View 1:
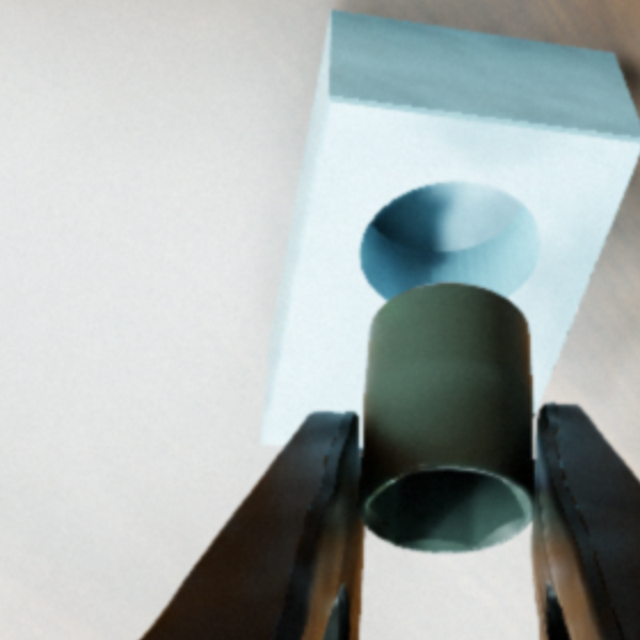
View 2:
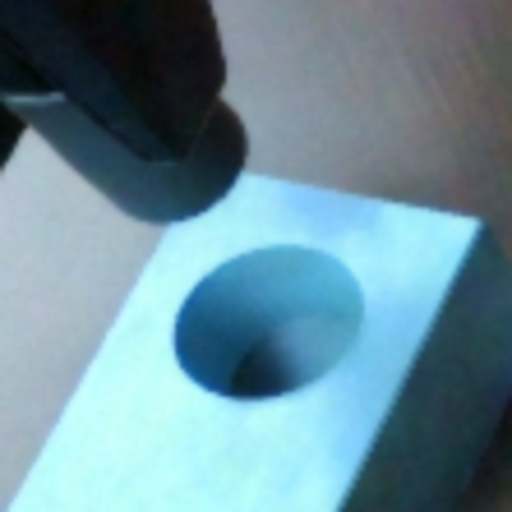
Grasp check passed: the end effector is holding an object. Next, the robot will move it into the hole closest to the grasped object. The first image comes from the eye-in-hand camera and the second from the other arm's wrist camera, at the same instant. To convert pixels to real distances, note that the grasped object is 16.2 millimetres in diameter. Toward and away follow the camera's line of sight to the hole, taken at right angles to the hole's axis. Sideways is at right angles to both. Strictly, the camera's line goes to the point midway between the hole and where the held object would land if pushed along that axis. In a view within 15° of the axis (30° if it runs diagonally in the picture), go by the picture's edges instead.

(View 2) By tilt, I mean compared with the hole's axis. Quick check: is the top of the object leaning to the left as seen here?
Yes.
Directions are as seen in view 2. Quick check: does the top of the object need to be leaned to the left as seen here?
No.
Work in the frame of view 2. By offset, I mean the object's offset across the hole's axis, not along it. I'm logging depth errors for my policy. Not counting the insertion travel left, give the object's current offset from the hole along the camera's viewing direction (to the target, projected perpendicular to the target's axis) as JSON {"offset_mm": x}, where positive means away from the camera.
{"offset_mm": 5.7}
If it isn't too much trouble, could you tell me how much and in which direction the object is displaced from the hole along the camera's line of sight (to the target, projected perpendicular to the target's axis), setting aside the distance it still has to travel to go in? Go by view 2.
5.7 mm away from the camera
